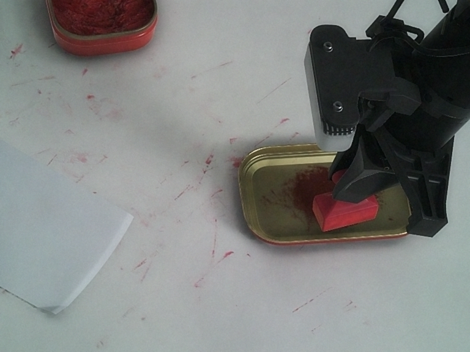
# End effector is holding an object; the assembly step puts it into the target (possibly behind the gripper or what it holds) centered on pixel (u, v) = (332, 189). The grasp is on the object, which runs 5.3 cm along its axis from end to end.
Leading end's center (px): (343, 213)
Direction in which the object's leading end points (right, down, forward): [-0.07, 0.57, 0.82]
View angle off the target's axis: 36°
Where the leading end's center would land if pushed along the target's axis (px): (341, 222)
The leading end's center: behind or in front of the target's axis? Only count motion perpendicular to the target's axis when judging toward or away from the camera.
In front
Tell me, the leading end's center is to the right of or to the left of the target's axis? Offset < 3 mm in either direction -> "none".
Right
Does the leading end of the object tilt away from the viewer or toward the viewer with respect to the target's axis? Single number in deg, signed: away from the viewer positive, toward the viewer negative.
0
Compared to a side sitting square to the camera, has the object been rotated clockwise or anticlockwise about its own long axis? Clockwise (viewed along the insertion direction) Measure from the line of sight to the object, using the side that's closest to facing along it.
Anticlockwise
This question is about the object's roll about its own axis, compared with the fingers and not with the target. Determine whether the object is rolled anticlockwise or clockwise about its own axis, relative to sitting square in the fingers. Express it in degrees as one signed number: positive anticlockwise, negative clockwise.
12
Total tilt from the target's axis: 0°
